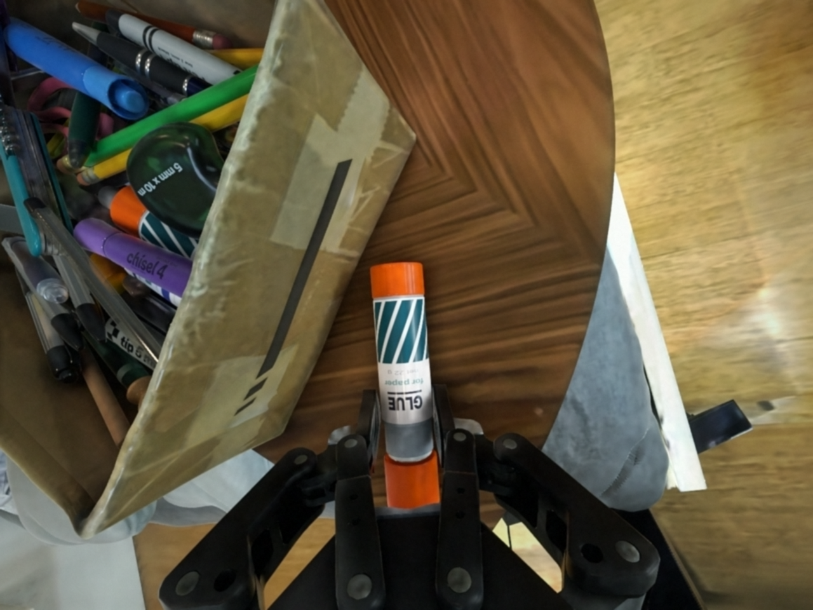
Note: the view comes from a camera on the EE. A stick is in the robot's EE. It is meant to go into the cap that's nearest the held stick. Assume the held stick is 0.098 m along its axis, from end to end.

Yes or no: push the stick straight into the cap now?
Yes. It's lined up and straight, so slide it straight in.
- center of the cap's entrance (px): (410, 454)
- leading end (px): (410, 454)
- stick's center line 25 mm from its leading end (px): (406, 405)
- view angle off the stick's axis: 68°
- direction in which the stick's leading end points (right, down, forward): [0.08, 1.00, -0.01]
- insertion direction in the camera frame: [0.08, 1.00, 0.00]
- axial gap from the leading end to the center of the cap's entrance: 0 mm
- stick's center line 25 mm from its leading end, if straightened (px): (406, 405)
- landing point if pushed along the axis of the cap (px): (410, 454)
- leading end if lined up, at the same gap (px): (410, 454)
